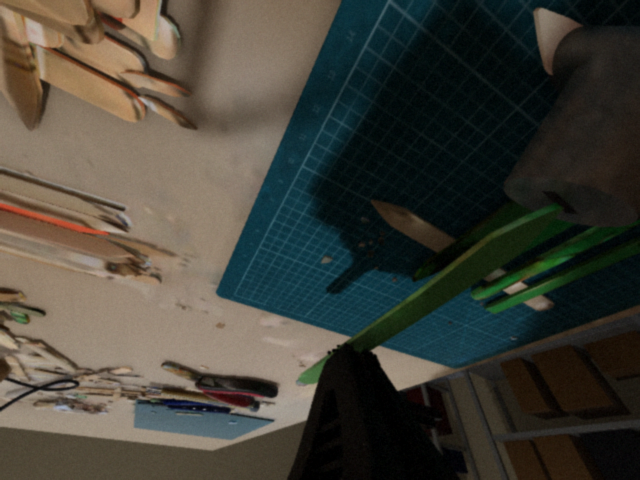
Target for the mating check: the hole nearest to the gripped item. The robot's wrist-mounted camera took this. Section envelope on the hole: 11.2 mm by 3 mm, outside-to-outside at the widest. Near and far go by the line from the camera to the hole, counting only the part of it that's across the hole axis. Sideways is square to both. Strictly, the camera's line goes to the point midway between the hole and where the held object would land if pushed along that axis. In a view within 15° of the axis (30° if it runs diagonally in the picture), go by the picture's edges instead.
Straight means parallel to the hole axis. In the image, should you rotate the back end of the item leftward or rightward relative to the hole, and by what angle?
Rightward, 22°
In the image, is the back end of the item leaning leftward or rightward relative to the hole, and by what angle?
Leftward, 22°
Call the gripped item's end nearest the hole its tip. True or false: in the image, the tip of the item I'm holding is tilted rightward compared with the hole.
True
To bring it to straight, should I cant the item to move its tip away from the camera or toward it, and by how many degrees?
Tip away from the camera, 15°
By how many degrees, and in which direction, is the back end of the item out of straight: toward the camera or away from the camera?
15°, away from the camera
